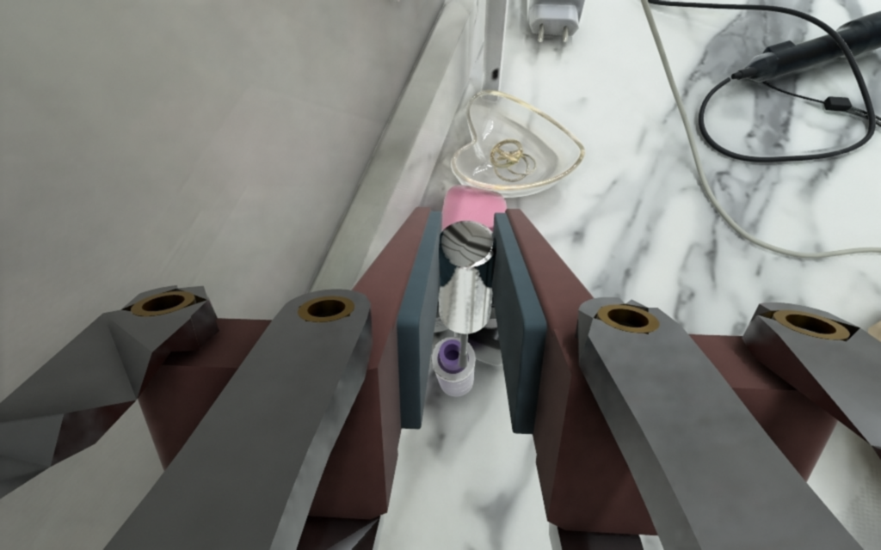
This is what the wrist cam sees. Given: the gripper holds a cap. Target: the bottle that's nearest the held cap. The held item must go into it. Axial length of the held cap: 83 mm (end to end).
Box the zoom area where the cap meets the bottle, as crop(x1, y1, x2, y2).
crop(410, 310, 510, 410)
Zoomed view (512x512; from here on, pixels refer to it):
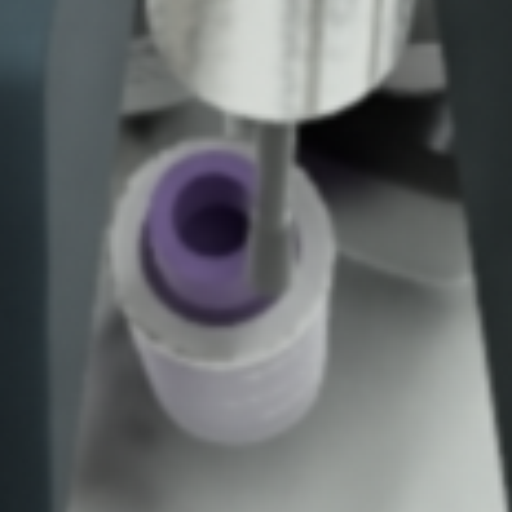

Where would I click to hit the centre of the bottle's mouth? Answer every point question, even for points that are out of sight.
(214, 215)

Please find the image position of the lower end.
(270, 274)

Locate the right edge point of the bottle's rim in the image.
(257, 214)

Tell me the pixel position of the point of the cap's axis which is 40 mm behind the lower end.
(277, 56)

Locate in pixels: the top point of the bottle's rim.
(213, 172)

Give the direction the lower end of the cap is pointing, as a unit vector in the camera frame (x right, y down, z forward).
[0.04, 0.54, 0.84]

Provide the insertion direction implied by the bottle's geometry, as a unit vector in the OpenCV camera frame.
[0.06, 0.42, 0.91]

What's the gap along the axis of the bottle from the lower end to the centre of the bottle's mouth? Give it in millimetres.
Hard to tell from nearly end-on: probably 0 to 9 mm. A side view would help.

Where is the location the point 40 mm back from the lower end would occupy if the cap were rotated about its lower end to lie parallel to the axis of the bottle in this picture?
(261, 136)

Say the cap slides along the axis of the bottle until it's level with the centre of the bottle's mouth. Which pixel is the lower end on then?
(270, 278)

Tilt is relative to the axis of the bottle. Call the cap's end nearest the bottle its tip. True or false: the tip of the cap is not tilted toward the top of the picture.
True

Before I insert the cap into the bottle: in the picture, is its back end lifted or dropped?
Lifted

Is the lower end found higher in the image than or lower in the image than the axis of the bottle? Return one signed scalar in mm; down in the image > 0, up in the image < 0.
5.4

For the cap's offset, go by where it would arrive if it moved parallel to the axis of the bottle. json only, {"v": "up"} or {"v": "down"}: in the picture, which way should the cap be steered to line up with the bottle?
{"v": "up"}

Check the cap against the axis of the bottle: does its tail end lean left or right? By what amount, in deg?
right, 2°

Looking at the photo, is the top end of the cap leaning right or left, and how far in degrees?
Right, 2°
